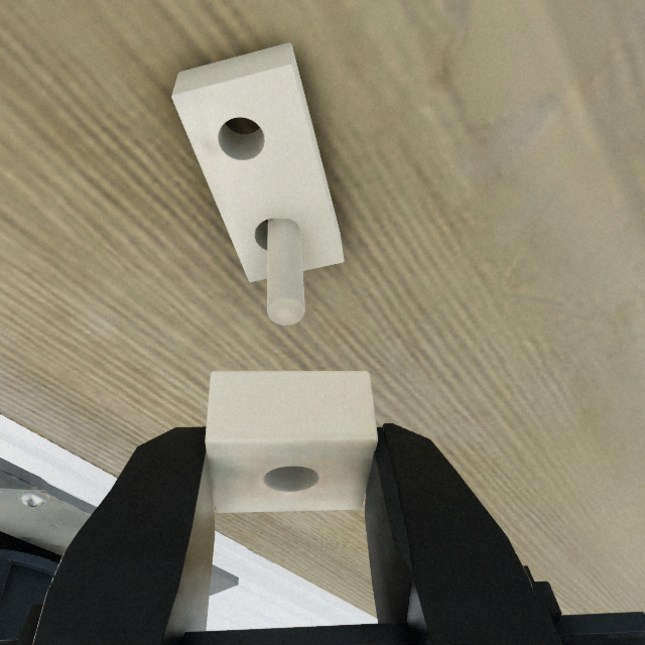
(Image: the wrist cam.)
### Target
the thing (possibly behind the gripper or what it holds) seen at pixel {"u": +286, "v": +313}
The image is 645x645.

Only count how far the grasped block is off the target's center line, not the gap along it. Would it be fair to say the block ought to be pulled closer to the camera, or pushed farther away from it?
pushed

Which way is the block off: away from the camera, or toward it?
toward

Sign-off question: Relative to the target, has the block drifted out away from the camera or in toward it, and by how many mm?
In toward the camera, 0.8 mm

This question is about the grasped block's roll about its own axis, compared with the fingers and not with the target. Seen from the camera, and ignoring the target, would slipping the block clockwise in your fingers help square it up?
No

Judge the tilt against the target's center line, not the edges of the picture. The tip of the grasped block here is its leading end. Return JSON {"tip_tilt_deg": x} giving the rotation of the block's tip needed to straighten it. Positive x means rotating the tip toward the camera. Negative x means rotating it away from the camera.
{"tip_tilt_deg": -6}
